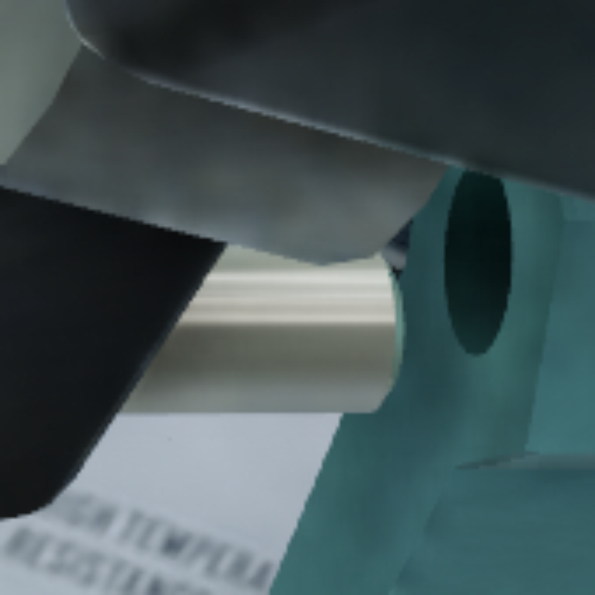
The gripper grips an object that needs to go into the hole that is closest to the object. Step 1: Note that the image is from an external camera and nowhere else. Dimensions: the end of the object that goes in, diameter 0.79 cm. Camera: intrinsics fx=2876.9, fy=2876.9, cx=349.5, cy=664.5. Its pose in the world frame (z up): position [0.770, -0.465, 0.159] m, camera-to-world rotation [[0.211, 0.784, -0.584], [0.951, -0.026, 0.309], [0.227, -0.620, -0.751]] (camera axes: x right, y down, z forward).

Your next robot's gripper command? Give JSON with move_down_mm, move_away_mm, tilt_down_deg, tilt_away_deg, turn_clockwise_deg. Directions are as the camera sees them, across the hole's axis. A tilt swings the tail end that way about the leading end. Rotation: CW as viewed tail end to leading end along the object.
{"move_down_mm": -3.5, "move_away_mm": 1.1, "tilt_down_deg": -1, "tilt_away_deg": 0, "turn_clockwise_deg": 0}
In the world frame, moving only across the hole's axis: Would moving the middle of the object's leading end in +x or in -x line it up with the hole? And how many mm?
-x, 3.2 mm
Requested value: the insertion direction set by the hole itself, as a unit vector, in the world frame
[0.00, 1.00, 0.00]
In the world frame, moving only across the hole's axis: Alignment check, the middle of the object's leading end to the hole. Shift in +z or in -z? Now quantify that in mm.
+z, 1.8 mm
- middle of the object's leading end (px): [383, 330]
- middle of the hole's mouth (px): [477, 258]
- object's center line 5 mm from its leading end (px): [283, 330]
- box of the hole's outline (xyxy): [443, 159, 512, 356]
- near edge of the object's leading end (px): [410, 331]
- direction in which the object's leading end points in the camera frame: [0.95, -0.03, 0.30]
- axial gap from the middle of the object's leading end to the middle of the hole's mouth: 5.1 mm
